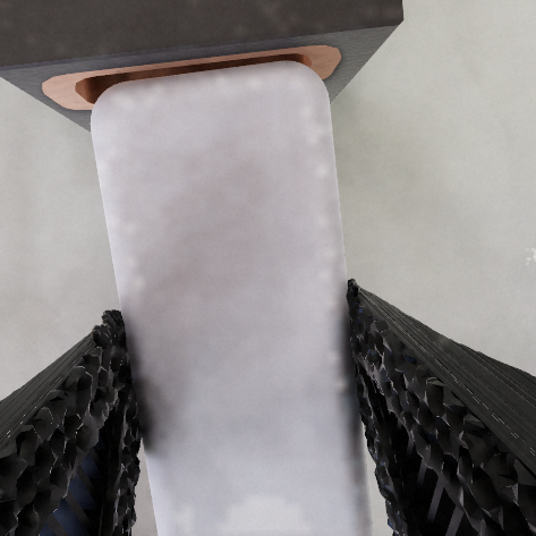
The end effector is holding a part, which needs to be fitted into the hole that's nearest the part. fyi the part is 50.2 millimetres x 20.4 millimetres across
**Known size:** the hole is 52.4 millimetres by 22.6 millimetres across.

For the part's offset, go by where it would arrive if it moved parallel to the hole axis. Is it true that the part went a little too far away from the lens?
No
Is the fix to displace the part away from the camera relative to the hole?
Yes
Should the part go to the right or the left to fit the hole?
It should go to the left.
